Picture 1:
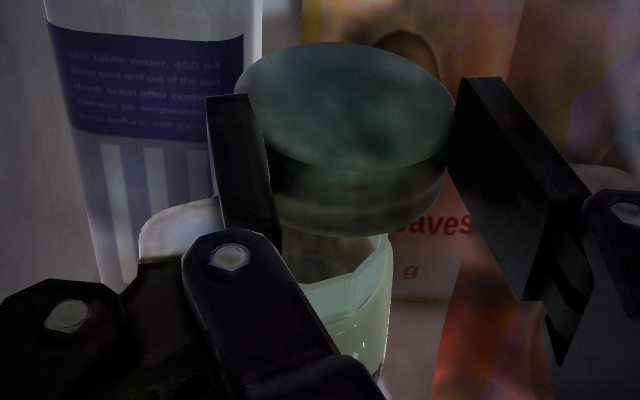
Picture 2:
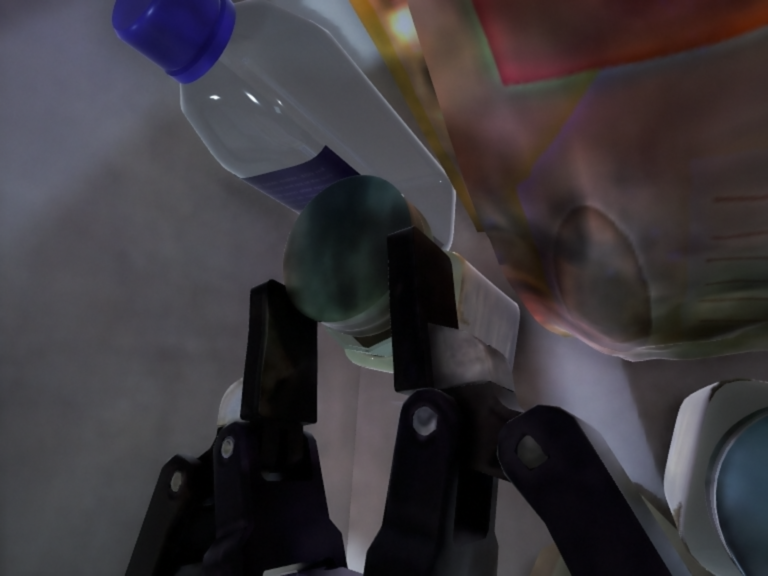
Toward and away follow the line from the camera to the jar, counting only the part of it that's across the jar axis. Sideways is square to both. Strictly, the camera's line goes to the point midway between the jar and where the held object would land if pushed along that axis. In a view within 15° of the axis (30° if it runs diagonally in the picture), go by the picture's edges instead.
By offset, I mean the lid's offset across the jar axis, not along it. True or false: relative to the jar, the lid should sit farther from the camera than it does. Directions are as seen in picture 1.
False

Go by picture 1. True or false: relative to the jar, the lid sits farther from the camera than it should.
True

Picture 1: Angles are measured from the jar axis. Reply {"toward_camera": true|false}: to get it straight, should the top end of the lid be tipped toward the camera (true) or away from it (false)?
{"toward_camera": true}

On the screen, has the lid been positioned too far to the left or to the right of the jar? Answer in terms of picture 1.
It has been positioned too far to the right.

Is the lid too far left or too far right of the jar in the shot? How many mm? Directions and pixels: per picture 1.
Right, 6.9 mm

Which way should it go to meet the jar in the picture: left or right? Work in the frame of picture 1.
Left
